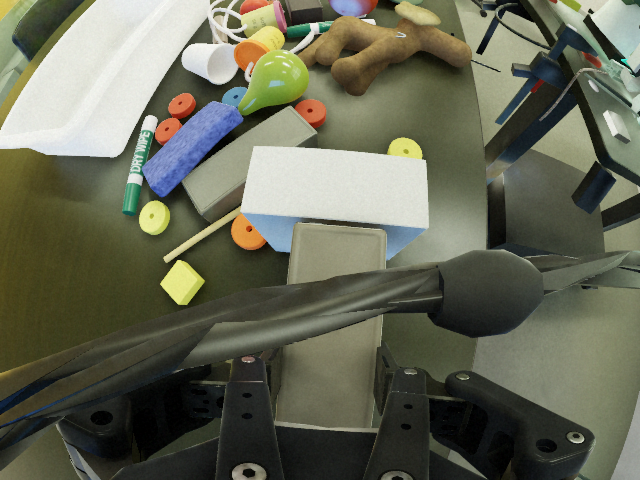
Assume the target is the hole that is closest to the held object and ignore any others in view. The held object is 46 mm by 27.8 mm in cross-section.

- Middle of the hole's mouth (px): (338, 232)
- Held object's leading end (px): (339, 232)
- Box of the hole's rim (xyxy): [295, 221, 384, 241]
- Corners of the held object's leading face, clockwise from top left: (293, 221), (386, 229), (376, 242), (298, 235)
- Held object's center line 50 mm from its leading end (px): (331, 328)
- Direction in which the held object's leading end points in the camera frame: [0.09, -0.97, 0.24]
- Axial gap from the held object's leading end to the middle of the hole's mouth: 4 mm
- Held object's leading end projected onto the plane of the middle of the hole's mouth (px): (339, 225)
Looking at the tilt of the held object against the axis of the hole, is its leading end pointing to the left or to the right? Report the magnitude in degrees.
Left, 1°
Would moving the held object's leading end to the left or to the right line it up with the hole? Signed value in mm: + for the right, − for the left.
0
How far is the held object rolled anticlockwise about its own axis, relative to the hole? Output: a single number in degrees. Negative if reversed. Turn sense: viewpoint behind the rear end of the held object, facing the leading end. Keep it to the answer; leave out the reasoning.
-1
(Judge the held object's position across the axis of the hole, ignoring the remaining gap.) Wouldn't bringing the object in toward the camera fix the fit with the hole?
No
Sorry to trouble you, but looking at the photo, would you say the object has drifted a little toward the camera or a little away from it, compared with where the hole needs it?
toward
